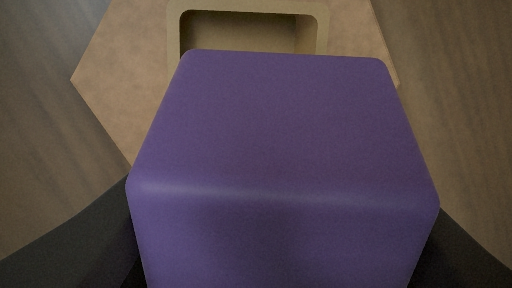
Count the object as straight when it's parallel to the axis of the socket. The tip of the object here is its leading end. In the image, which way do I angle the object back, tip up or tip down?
Tip down

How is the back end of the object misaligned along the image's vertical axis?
Tilted down

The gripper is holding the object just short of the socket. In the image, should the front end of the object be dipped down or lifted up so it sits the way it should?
down

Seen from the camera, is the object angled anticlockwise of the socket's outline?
Yes

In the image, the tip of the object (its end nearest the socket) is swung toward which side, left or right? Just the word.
right

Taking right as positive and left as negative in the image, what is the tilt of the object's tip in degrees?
14°

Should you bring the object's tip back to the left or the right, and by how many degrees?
The left, 14°

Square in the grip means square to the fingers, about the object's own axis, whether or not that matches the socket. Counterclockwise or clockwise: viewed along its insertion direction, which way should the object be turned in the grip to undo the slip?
It should be turned clockwise in the grip.

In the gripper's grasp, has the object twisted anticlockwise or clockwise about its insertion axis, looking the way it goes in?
Anticlockwise

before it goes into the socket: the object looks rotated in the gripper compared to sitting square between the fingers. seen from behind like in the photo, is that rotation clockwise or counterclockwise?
counterclockwise

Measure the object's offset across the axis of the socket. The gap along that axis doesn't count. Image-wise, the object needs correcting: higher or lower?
Higher

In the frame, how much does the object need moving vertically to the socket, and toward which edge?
3.0 mm, toward the top edge

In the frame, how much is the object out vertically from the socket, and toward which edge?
3.0 mm, toward the bottom edge
